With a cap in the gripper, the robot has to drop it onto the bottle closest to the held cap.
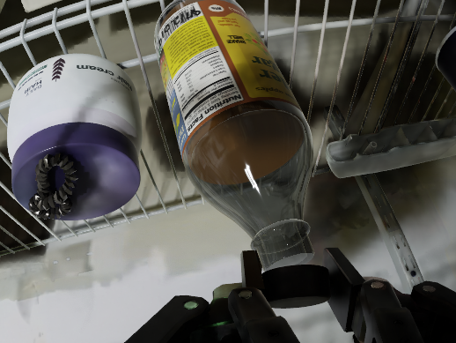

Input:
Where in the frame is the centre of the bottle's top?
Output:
x=289, y=264

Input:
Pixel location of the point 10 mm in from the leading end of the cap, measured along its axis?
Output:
x=295, y=296

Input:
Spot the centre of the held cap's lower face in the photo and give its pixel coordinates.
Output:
x=294, y=274

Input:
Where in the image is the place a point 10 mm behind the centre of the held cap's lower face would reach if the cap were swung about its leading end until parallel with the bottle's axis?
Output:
x=301, y=295

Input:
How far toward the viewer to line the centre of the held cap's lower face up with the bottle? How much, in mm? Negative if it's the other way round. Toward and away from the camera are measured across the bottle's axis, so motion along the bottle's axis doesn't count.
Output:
-6

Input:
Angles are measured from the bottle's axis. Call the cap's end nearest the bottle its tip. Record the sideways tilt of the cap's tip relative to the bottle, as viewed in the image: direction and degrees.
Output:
Right, 13°

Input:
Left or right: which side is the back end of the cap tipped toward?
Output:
Left

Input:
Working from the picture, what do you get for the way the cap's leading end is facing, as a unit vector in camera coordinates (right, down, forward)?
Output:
[-0.02, -0.91, 0.42]

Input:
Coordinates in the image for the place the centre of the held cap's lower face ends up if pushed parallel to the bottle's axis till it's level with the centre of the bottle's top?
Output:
x=289, y=260

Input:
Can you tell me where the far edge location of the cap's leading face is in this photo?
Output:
x=296, y=281

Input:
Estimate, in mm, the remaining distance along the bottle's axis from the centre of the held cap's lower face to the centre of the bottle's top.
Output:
6 mm

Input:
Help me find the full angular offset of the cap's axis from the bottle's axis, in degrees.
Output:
13
